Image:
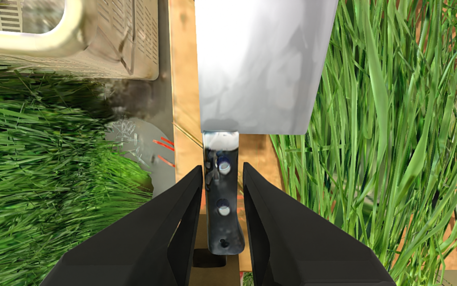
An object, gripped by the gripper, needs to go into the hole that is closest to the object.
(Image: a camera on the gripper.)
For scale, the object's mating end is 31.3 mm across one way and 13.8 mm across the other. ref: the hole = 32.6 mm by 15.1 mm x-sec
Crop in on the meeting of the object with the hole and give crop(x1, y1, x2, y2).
crop(140, 106, 320, 286)
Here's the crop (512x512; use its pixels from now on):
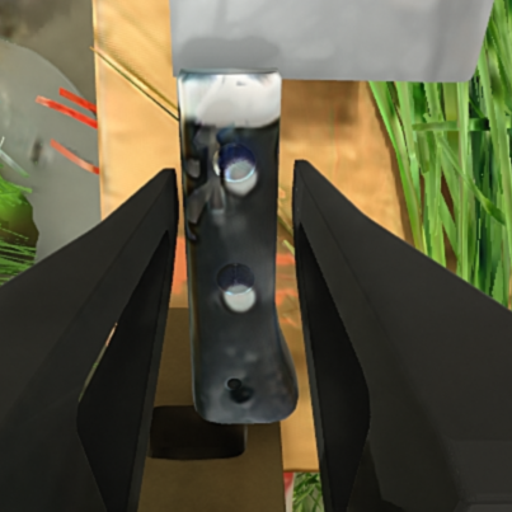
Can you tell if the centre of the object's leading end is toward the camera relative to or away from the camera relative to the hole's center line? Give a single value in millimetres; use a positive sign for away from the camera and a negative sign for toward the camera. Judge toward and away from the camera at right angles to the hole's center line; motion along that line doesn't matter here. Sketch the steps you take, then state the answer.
Leading end at [238, 411], hole at [194, 431]
Gap along the axis ≈ 15.1 mm
Pushed straight in, it lands at [236, 435]
Its miss has a component of 5.9 px toward the camera
Scale that way ≈ 3.67 px/mm
Offset = 5.9 / 3.67 = 1.6 mm
So: -1.6
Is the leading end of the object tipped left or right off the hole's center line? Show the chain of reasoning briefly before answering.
Leading end at [238, 411]
50 mm back along its center line: [255, 270]
If it were straight, that would be at [244, 304]
The difference has a component of 13.0 px right
At about 4.07 px/mm, that's 13.0 / 4.07 = 3.2 mm
Its tail end leans asin(3.2 / 50) = 4° that way, so its leading end points left
So: Left
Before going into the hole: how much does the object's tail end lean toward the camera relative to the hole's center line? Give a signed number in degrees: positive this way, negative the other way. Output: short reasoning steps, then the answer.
If it were straight, the object would be seen about 25° from end-on
It's seen about 37° from end-on
Its tail end leans 37 - 25 = 12° away from the camera, so its leading end points toward the camera
So: -12
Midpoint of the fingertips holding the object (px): [235, 185]
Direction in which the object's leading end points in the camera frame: [-0.10, 0.94, 0.33]
